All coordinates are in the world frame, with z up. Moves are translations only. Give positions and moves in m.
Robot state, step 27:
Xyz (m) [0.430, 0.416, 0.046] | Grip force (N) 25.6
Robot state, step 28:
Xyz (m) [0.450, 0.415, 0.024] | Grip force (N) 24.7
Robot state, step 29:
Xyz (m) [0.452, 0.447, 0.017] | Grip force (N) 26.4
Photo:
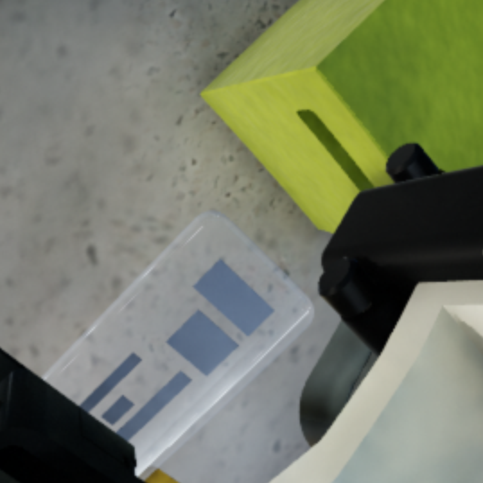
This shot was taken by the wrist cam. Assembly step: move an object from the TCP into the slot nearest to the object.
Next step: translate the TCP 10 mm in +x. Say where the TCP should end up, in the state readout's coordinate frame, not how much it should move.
[0.462, 0.447, 0.017]
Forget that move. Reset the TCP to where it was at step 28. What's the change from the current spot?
[-0.002, -0.032, 0.007]
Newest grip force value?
26.4 N
